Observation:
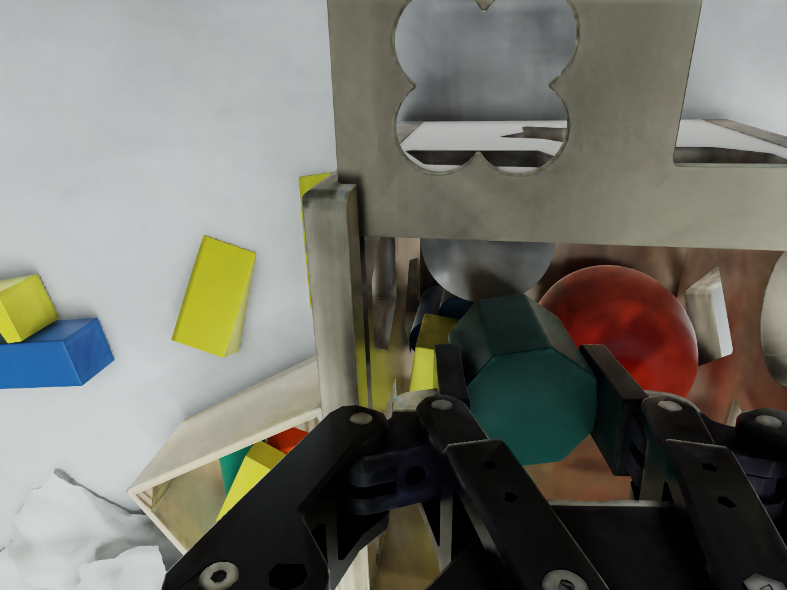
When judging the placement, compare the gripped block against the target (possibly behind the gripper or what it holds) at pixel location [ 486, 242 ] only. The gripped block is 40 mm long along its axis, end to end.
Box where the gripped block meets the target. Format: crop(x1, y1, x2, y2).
crop(300, 60, 740, 500)
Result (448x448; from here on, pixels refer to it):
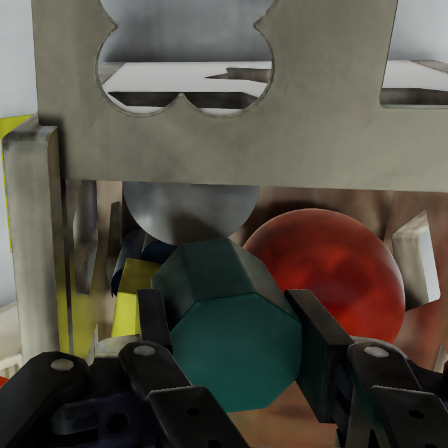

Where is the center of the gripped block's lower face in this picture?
(208, 290)

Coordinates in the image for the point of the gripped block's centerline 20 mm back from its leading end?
(219, 320)

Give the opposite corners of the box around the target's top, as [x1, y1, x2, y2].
[122, 119, 259, 246]

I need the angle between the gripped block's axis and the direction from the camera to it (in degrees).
28.1

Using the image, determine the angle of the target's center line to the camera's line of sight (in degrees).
18.4

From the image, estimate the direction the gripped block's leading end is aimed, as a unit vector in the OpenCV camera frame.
[0.03, -0.36, 0.93]

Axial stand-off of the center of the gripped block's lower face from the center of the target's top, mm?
31.5 mm

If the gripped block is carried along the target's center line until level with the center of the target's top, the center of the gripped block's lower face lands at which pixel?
(207, 251)

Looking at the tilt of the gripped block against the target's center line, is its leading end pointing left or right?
Left

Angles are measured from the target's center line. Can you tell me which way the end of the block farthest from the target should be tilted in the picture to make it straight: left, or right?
Left

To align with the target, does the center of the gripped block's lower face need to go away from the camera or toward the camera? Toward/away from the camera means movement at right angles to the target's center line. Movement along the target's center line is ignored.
Toward

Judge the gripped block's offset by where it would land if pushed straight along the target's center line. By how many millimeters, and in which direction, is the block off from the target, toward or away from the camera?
27.1 mm away from the camera

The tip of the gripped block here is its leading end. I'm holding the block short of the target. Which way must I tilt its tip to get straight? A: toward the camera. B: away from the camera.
A

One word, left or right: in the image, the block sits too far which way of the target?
right

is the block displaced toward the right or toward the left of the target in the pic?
toward the right
